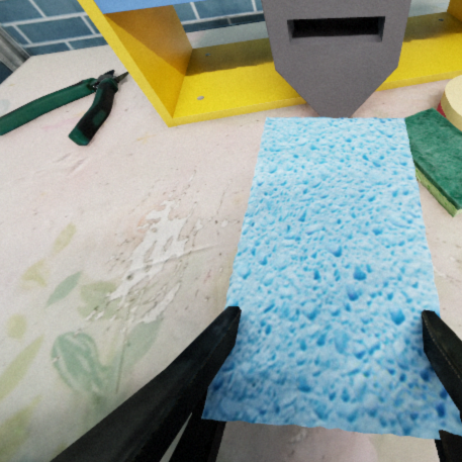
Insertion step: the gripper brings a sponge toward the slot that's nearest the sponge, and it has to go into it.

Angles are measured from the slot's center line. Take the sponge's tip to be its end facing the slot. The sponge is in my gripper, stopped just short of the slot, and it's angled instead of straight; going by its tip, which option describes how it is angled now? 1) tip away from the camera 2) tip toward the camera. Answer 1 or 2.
2
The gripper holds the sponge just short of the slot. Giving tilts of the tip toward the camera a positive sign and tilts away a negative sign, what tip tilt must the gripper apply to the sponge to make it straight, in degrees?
-7°
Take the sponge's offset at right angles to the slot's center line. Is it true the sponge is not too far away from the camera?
No
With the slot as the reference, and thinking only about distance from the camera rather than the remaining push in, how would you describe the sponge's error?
Further from the camera than the target
